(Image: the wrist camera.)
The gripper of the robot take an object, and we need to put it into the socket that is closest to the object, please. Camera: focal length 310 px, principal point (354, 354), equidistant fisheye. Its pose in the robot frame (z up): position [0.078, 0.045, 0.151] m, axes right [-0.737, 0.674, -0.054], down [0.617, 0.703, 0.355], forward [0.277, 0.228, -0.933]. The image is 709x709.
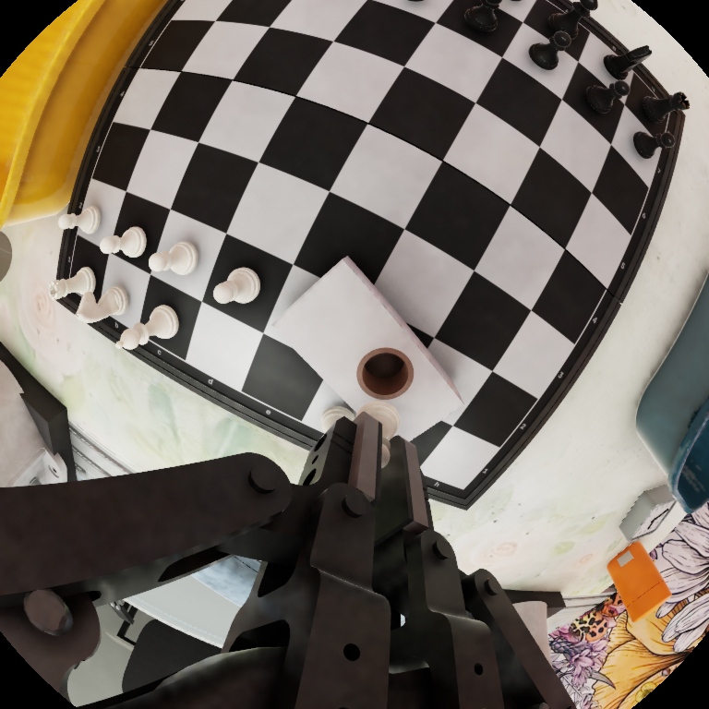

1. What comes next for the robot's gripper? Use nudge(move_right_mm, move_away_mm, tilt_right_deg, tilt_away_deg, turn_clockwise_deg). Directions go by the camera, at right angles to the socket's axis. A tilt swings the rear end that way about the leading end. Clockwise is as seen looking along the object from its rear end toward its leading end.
nudge(3.8, -11.5, 1, 0, 0)
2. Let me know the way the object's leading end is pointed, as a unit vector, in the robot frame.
[-0.01, 0.02, -1.00]
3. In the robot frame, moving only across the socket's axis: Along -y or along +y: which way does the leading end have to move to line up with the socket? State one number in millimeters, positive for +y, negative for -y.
-7
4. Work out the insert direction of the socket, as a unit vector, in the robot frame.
[0.00, 0.00, -1.00]
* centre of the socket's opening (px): (385, 374)
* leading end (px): (377, 419)
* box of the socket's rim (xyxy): [362, 352, 408, 395]
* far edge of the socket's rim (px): (386, 395)
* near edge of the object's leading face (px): (376, 399)
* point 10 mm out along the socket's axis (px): (386, 386)
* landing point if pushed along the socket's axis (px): (377, 400)
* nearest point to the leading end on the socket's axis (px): (386, 390)
